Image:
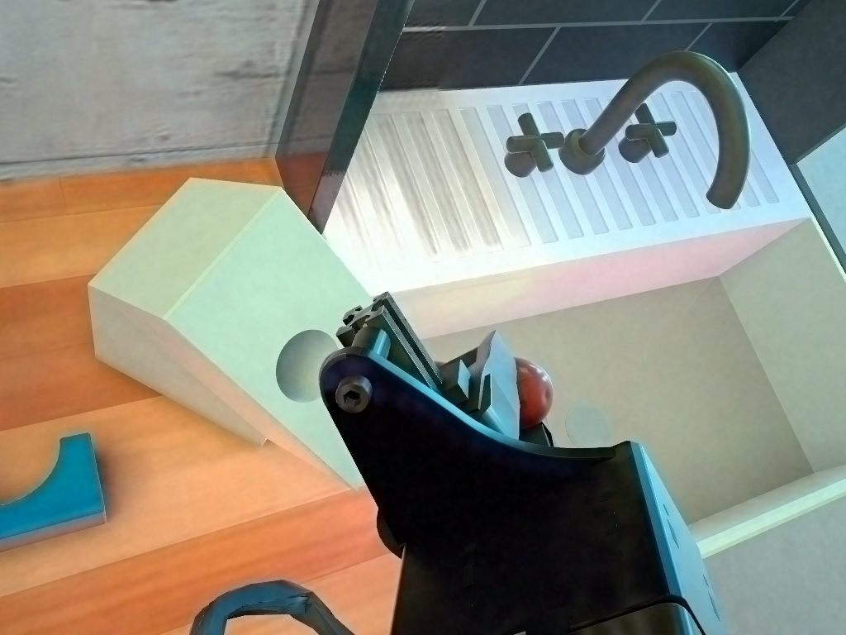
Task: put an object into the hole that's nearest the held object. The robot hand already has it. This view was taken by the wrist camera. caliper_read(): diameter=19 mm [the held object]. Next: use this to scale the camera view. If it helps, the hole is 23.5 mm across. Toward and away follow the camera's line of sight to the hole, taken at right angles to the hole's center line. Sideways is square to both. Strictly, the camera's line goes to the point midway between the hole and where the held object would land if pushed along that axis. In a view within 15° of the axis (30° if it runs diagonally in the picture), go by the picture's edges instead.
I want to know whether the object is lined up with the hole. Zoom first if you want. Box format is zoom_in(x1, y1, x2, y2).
zoom_in(200, 290, 360, 450)
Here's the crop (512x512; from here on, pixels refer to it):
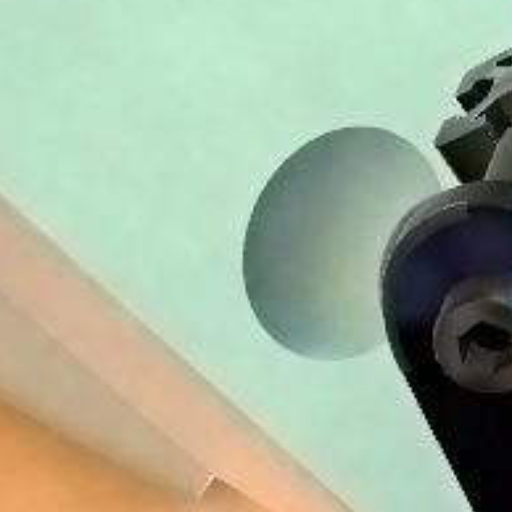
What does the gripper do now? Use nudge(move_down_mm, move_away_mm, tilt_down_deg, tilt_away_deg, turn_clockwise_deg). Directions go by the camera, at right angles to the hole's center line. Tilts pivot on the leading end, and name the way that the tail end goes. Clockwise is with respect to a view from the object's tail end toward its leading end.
nudge(0.1, -2.5, 12, -7, 0)
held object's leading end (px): (431,278)
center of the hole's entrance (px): (348,244)
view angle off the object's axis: 46.1°
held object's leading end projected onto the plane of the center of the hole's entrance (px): (367,250)
